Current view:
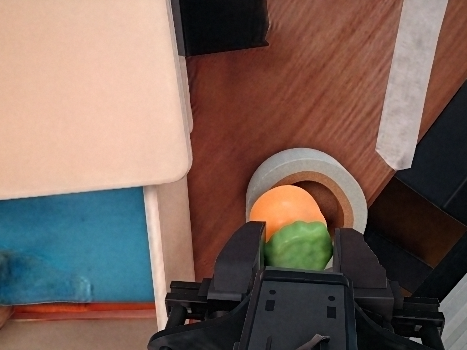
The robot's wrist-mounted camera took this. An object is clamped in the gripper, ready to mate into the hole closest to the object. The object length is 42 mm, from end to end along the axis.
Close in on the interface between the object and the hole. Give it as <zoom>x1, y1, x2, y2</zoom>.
<zoom>180, 110, 390, 320</zoom>
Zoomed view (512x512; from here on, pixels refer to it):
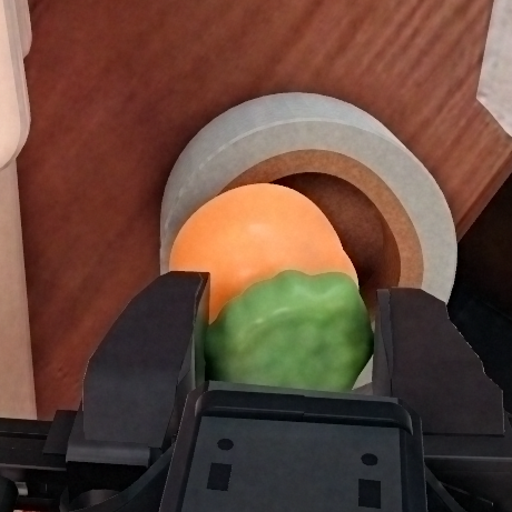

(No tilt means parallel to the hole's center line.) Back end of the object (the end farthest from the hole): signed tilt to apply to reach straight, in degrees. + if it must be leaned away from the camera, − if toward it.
-7.4°

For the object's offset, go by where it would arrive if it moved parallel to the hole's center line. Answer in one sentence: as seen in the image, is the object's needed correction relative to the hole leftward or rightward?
Its needed correction is rightward.

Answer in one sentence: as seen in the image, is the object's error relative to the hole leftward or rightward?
Its error is leftward.

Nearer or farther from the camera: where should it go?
farther

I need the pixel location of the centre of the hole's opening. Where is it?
(308, 262)

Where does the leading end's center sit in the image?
(257, 264)

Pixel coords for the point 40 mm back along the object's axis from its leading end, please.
(292, 360)

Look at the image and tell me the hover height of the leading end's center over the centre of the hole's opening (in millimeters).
8.3 mm

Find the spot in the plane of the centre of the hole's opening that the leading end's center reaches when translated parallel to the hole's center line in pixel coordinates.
(254, 252)

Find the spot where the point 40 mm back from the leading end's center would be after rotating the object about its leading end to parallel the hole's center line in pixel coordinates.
(277, 339)

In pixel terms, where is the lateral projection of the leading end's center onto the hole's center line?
(313, 275)
